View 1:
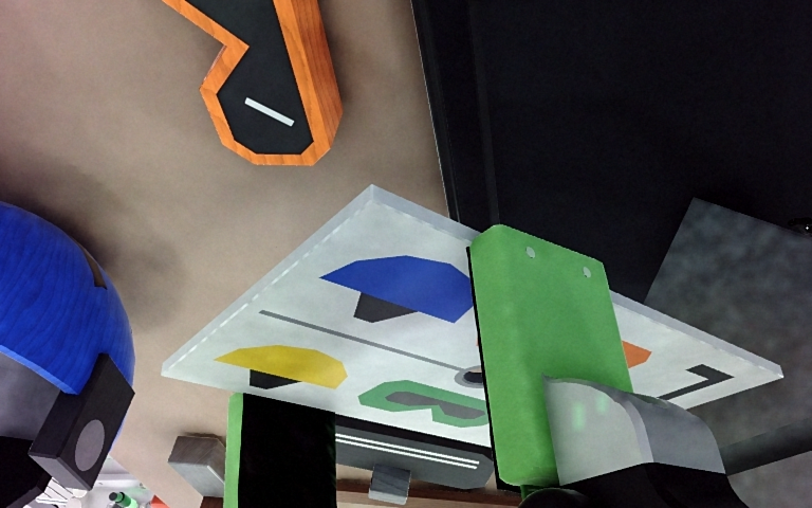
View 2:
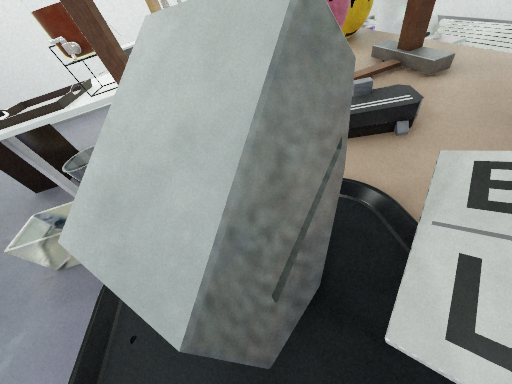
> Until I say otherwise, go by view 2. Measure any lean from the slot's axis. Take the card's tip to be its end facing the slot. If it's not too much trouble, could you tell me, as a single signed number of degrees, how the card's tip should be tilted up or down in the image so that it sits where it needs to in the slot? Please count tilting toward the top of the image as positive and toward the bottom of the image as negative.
+2°

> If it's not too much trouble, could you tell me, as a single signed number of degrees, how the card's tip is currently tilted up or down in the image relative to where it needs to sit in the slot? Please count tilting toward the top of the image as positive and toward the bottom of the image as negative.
-2°

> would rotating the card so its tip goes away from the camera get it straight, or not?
no

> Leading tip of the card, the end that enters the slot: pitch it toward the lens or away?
Toward the lens

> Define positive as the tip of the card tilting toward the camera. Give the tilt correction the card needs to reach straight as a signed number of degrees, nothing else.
15
